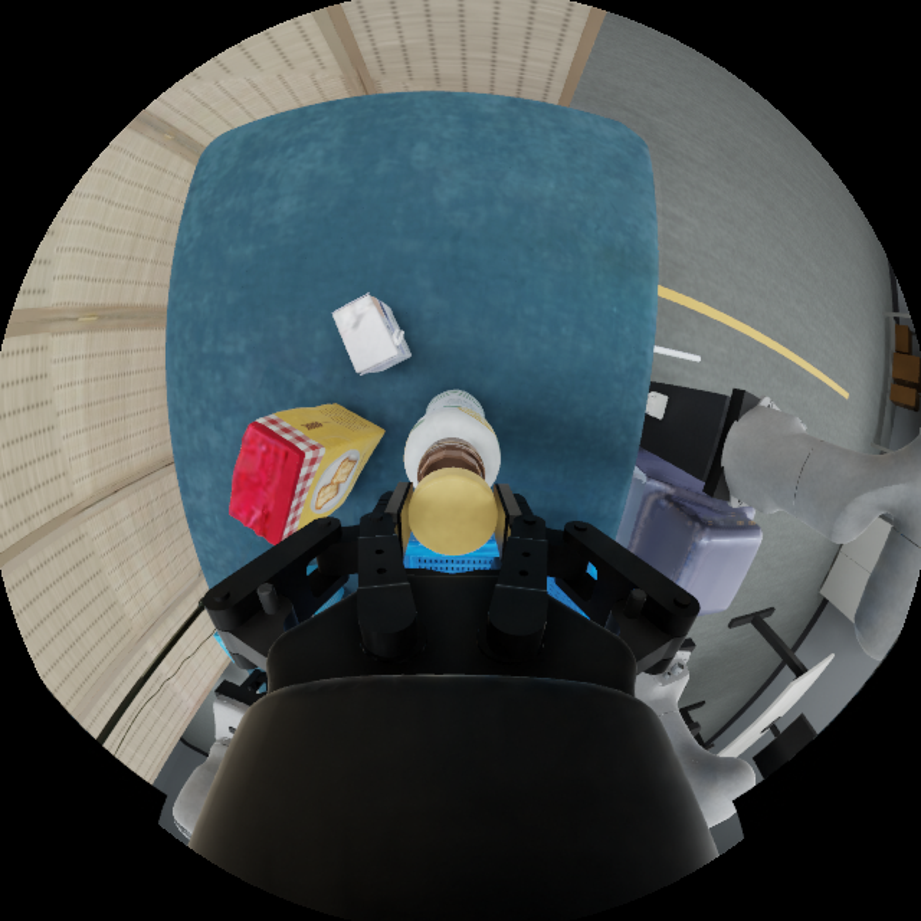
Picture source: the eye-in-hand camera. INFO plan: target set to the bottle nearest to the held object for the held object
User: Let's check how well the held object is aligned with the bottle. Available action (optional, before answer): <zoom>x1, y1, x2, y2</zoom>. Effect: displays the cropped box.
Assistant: <zoom>380, 430, 530, 580</zoom>
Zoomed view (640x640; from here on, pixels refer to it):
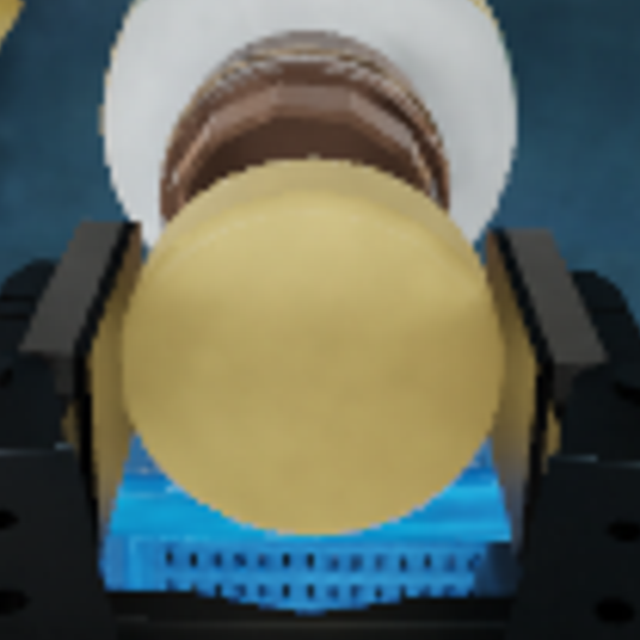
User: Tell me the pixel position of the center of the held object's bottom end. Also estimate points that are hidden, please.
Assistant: [313, 325]
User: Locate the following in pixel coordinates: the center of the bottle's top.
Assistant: [302, 237]
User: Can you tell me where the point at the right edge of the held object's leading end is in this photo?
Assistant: [491, 332]
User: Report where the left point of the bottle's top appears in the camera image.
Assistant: [164, 230]
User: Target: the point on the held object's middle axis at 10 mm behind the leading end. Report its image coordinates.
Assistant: [311, 365]
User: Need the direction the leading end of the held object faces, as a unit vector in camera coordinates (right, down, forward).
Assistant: [0.00, -0.30, 0.96]
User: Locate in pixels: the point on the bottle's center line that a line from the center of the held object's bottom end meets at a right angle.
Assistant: [298, 299]
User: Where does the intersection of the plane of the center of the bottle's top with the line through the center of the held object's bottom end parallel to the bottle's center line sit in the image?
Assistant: [315, 261]
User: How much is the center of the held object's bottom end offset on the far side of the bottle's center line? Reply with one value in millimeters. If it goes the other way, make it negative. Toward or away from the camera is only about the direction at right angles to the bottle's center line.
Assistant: 3.1
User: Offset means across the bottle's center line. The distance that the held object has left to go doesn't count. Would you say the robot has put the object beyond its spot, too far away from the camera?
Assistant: Yes
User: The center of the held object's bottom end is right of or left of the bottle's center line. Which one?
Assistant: Right
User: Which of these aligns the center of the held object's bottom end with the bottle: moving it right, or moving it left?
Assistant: Left
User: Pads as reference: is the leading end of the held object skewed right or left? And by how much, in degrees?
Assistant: Right, 0.7 degrees
